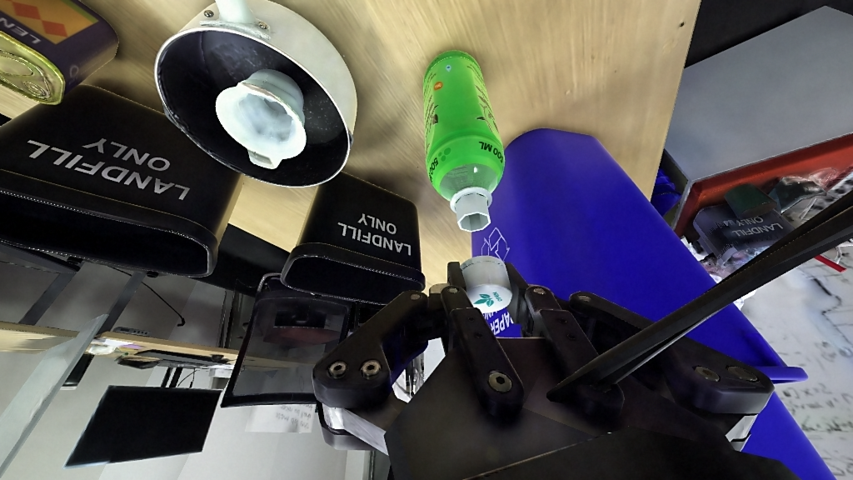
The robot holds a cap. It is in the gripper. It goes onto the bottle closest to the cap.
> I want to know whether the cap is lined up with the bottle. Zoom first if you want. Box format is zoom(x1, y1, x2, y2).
zoom(410, 170, 570, 330)
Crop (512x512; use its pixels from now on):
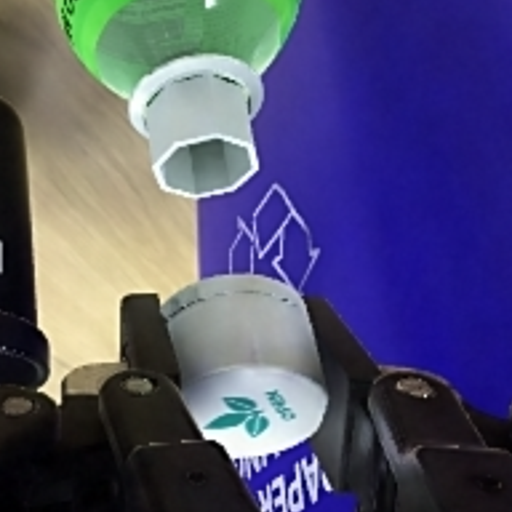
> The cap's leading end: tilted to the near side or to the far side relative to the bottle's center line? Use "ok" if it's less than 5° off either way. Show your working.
If it were straight, the cap would be seen about 65° from end-on
It's seen about 52° from end-on
Its tail end leans 65 - 52 = 13° to the near side, so its leading end points to the far side
So: Far side
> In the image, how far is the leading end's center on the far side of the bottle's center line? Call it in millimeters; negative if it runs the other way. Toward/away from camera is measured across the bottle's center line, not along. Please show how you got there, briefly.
Leading end at [228, 323], bottle at [205, 167]
Gap along the axis ≈ 41.9 mm
Pushed straight on, it lands at [201, 152]
Its miss has a component of 15.5 px to the near side
Scale that way ≈ 2.64 px/mm
Offset = 15.5 / 2.64 = 5.9 mm
So: -5.9
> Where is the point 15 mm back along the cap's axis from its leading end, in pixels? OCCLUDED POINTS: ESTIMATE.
[240, 388]
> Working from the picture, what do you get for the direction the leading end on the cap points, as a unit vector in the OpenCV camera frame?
[0.01, -0.70, 0.72]
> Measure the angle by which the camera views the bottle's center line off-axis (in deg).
54°
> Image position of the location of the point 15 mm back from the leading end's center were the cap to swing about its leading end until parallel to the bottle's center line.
[239, 397]
